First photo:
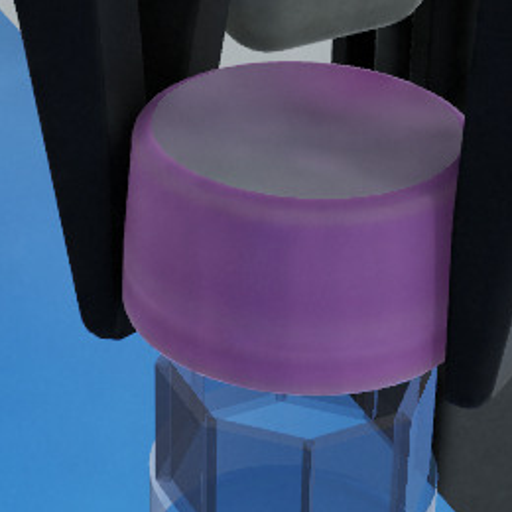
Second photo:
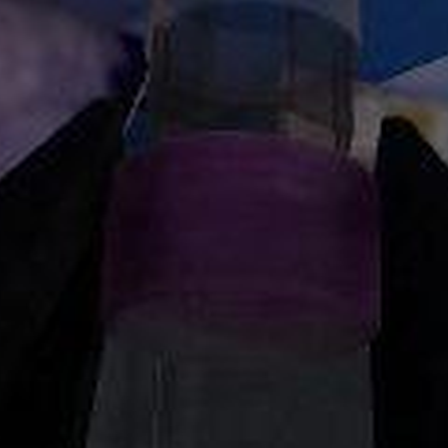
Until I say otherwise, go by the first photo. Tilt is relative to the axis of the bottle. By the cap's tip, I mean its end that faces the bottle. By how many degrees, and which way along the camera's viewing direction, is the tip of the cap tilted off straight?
5° toward the camera
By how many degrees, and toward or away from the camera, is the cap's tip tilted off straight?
5 degrees, toward the camera.
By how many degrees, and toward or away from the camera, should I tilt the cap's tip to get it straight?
5 degrees, away from the camera.
